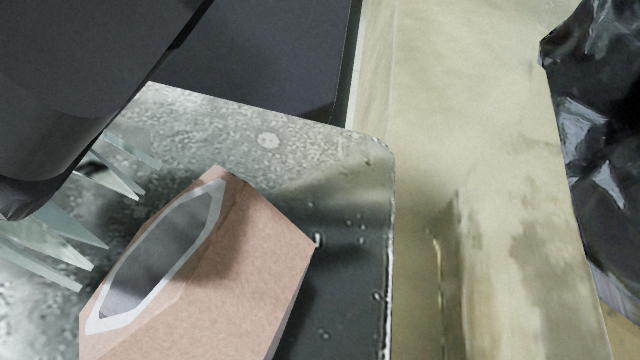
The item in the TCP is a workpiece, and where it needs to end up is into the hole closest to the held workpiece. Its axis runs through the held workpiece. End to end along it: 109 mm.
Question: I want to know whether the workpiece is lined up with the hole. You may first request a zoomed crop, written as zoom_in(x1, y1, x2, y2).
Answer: zoom_in(0, 60, 300, 360)
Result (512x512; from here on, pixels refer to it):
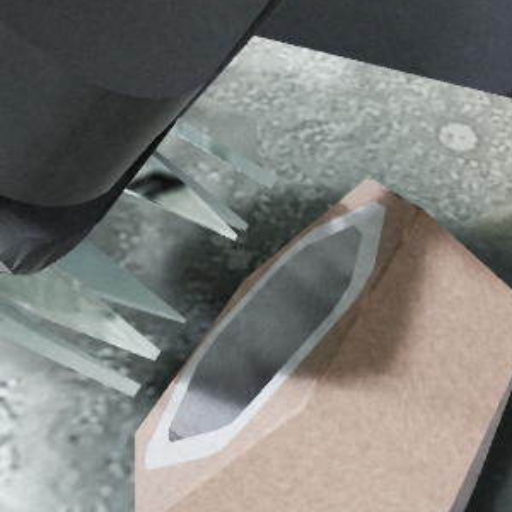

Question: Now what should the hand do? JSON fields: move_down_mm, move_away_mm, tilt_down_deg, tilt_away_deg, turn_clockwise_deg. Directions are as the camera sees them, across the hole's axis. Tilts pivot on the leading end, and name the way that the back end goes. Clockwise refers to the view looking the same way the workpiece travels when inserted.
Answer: {"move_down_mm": -0.2, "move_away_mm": 4.4, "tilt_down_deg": -9, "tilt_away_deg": -12, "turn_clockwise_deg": 0}
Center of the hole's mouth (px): [266, 329]
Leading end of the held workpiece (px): [210, 288]
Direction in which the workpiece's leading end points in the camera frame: [0.82, 0.52, 0.25]
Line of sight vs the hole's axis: 74°
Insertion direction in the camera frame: [0.65, 0.64, 0.40]
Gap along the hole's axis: 11.9 mm
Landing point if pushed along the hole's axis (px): [271, 335]
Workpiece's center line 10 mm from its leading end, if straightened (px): [155, 246]
